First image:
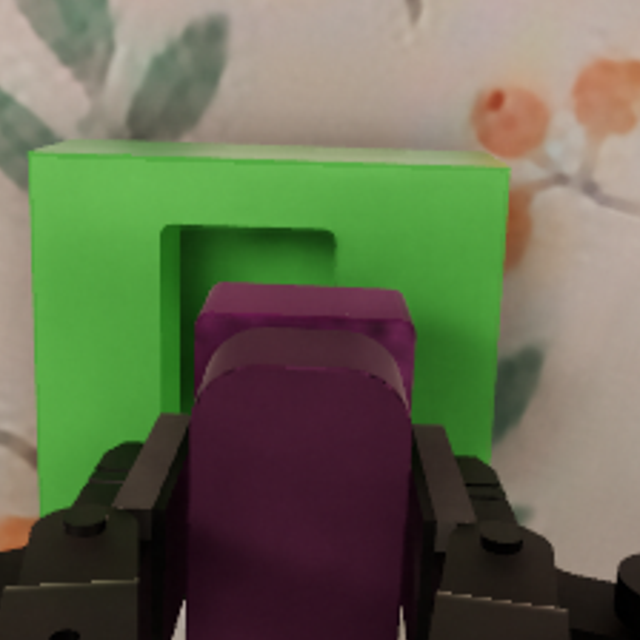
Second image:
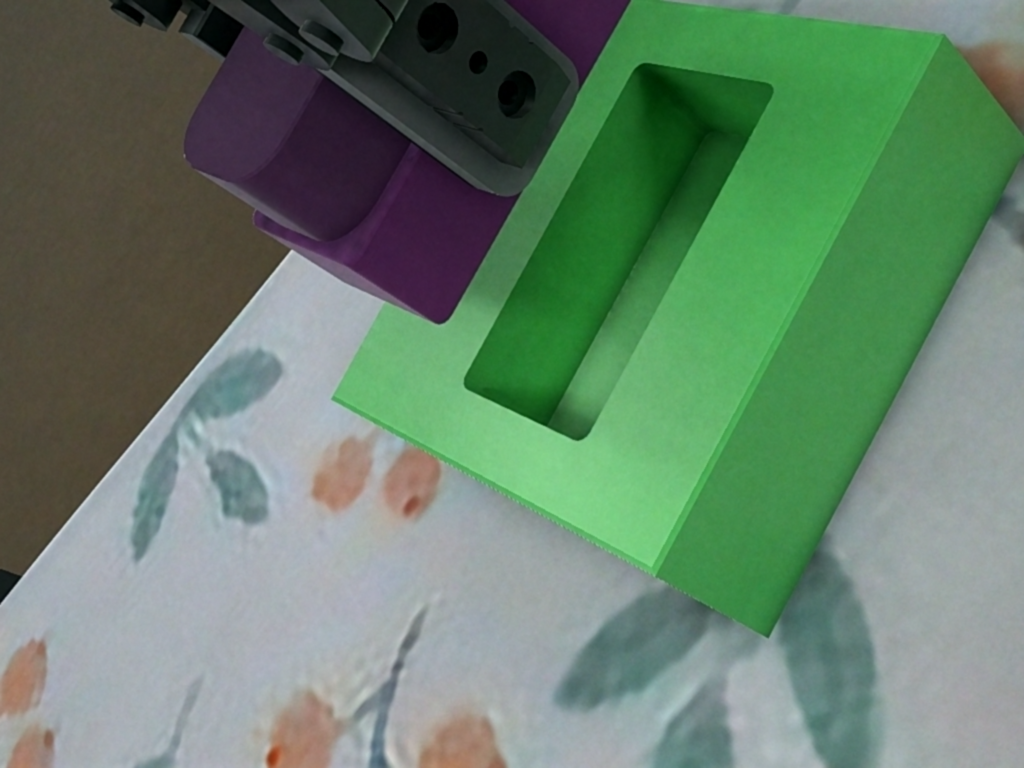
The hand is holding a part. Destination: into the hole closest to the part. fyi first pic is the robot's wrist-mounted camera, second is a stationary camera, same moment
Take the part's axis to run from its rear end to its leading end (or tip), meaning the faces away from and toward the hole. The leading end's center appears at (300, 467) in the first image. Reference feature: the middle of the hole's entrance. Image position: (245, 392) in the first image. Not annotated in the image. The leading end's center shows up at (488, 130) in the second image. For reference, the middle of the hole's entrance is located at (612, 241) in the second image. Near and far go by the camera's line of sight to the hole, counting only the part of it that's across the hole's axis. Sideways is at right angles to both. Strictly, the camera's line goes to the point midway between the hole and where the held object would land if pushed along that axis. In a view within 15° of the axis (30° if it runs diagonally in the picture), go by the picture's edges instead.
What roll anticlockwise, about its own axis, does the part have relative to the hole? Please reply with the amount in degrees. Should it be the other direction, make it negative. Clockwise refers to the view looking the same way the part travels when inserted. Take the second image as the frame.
-1
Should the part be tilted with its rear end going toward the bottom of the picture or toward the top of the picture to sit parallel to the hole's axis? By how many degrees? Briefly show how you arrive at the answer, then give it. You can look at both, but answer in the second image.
Leading end at (488, 130)
10 mm back along its center line: (445, 96)
If it were straight, that would be at (446, 97)
The difference has a component of 0.0 px toward the bottom of the picture
At about 6.58 px/mm, that's 0.0 / 6.58 = 0.0 mm
Its rear end leans asin(0.0 / 10) = 0° that way
Final answer: 0°
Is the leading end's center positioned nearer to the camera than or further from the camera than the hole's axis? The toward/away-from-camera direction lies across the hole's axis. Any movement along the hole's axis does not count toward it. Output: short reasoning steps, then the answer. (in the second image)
The second image: leading end at (488, 130), hole at (612, 241)
The first image: leading end at (300, 467), hole at (245, 392)
Let g be the gap along the axis, d the offset away from the second image's camera, and s the offset downward in the second image
s ≈ -1.5 mm
In the second image it looks 26.2 mm out along the axis: 0.74 g + 0.67 d = 26.2
In the first image it looks 12.2 mm across the axis (right is positive): 1.0 d + 0.01 s = 12.2
Solving: g = 24.3 mm, d = 12.2 mm
Final answer: Further
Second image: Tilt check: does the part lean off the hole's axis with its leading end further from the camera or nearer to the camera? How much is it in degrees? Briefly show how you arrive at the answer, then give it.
If it were straight, the part would be seen about 55° from end-on
It's seen about 56° from end-on
Its rear end leans 56 - 55 = 1° further from the camera, so its leading end points nearer to the camera
Final answer: Nearer, 1°
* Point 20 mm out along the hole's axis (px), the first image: (234, 430)
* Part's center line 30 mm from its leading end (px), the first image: (295, 557)
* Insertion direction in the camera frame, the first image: [0.01, -0.20, 0.98]
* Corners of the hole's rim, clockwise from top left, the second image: (638, 61), (778, 84), (583, 444), (459, 386)
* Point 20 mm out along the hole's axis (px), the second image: (536, 181)
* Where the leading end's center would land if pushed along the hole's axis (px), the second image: (580, 204)
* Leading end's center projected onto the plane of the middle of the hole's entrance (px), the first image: (305, 416)
